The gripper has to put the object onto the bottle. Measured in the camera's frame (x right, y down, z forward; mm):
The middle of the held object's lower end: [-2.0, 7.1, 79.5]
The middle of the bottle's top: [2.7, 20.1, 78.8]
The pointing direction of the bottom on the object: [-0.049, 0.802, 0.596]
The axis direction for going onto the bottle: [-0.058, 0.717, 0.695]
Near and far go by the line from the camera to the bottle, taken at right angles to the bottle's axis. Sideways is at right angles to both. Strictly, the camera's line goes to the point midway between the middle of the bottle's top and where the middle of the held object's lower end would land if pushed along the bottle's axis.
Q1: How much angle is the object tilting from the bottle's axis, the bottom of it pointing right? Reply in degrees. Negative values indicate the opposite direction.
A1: 1
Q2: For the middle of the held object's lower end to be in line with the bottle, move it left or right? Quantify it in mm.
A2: 6.0 mm right
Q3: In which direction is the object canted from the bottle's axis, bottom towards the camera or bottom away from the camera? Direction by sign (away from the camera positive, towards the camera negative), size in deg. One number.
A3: -7
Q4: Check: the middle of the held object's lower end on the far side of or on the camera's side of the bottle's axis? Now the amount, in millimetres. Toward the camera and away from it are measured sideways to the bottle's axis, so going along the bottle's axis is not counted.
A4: 9.1 mm to the far side
